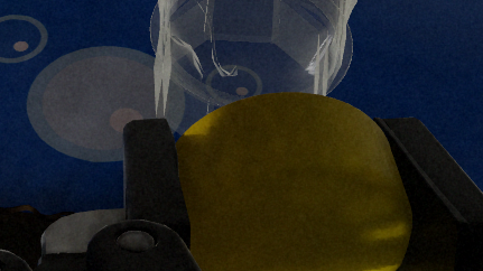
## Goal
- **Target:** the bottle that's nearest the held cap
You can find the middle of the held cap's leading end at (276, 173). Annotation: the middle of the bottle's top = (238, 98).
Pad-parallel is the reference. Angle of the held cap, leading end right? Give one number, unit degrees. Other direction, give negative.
-0.6

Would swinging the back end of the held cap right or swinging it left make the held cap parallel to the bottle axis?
left

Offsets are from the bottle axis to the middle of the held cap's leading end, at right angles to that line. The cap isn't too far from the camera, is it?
No, it isn't.

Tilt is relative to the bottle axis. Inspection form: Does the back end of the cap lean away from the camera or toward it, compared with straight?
The back end leans 3.0° toward the camera.

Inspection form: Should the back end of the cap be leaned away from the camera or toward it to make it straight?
The back end should be leaned 3.0° away from the camera.

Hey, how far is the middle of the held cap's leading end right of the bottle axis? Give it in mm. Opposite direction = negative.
+6.9

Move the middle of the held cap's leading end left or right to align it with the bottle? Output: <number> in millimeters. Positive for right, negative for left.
-6.9
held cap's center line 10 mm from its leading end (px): (287, 222)
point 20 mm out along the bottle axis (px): (230, 189)
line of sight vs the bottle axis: 45.1°
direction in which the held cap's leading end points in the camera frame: [-0.03, -0.65, 0.76]
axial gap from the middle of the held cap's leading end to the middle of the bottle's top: 16.8 mm
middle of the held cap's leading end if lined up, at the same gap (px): (231, 174)
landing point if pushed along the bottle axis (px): (280, 97)
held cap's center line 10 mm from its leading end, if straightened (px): (274, 224)
